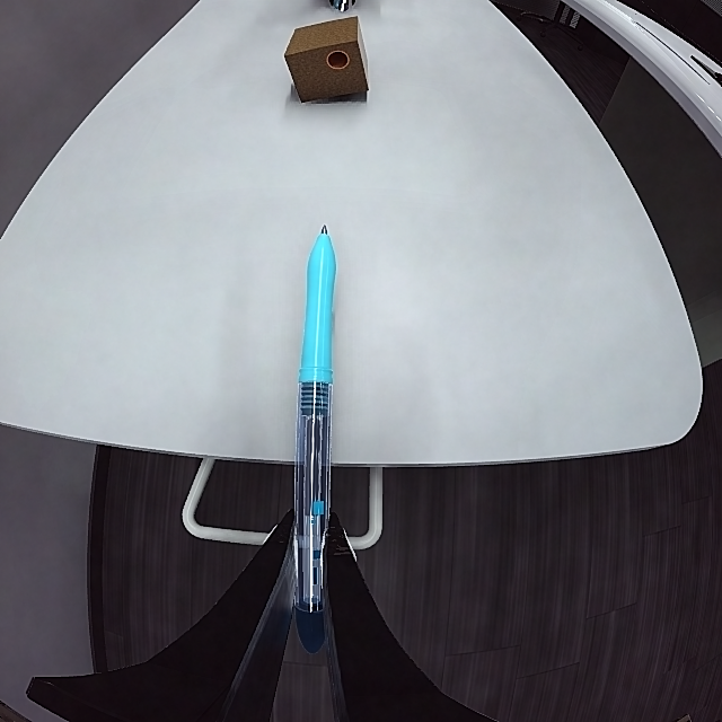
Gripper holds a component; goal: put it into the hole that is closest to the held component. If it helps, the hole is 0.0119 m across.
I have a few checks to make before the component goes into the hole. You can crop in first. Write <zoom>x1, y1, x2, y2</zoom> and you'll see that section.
<zoom>200, 0, 580, 380</zoom>
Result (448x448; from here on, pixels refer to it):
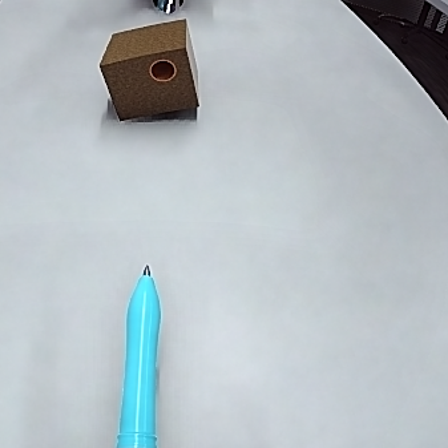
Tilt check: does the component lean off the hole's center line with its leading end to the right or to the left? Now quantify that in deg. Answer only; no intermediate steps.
right, 1°
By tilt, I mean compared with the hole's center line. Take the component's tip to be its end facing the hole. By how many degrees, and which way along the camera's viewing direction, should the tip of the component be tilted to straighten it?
8° away from the camera
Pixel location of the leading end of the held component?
(147, 265)
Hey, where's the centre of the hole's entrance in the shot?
(162, 70)
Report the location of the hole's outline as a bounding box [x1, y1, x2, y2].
[151, 61, 174, 80]
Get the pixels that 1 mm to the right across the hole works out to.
2.0
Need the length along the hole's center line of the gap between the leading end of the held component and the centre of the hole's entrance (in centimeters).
14.28 cm
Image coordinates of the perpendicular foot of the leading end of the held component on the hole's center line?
(145, 264)
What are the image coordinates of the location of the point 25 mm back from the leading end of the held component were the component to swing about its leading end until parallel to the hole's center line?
(143, 336)
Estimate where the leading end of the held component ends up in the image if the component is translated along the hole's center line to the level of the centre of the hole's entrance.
(163, 70)
